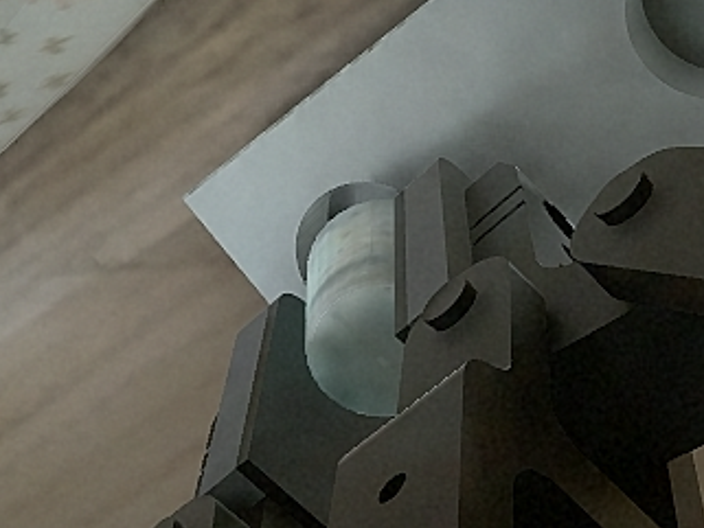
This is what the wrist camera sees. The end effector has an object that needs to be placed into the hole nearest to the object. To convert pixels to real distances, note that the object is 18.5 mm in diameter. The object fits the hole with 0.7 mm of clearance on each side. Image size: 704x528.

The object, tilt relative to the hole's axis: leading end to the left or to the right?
Left
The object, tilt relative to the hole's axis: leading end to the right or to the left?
Left
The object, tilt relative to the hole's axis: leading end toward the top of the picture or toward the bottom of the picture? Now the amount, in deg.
Up, 1°
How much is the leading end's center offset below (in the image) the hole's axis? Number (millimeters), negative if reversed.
-2.1
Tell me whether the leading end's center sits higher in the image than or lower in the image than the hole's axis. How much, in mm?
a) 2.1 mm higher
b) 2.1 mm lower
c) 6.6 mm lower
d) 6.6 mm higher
a
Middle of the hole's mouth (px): [372, 258]
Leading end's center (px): [387, 273]
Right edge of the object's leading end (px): [467, 272]
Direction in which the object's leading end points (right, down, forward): [-0.04, -0.36, 0.93]
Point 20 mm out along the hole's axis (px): [316, 325]
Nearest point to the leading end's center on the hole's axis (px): [349, 286]
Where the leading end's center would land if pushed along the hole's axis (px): [408, 246]
